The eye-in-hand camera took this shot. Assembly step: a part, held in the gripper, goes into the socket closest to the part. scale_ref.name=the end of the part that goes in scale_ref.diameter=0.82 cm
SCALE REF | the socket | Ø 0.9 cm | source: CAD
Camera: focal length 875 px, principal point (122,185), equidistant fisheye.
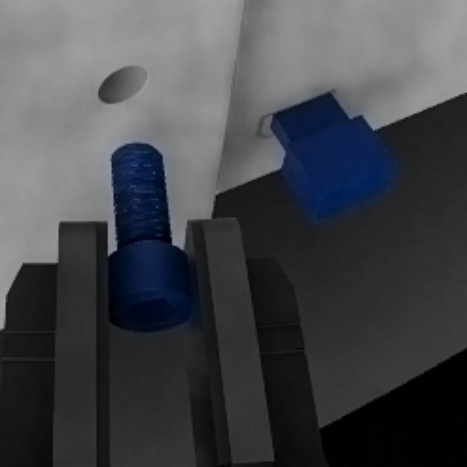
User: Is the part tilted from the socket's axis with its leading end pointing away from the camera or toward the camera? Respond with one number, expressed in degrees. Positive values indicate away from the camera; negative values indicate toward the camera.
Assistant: +12
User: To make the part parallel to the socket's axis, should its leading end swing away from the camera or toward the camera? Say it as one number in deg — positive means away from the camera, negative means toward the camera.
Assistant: -12
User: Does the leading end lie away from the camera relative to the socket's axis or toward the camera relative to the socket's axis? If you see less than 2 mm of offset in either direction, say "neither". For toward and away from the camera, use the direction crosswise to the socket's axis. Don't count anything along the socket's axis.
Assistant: neither
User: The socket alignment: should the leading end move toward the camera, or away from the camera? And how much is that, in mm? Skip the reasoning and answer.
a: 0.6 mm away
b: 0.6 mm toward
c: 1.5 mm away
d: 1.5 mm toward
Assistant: c
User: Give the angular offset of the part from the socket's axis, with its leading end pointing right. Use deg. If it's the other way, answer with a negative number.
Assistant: +18
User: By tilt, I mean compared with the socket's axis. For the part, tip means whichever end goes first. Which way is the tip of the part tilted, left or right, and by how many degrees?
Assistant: Right, 18 degrees
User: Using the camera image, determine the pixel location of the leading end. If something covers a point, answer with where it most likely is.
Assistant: (136,158)
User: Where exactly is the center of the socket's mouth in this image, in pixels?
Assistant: (123,85)
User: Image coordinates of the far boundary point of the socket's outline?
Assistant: (130,98)
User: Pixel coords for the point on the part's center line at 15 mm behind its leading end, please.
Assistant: (143,236)
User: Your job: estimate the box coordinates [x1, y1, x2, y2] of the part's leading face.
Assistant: [110, 141, 163, 174]
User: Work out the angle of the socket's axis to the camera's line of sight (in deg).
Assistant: 55°
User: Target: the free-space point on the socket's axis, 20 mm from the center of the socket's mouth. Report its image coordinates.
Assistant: (176,176)
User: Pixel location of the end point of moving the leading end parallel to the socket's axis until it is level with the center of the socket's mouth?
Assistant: (100,93)
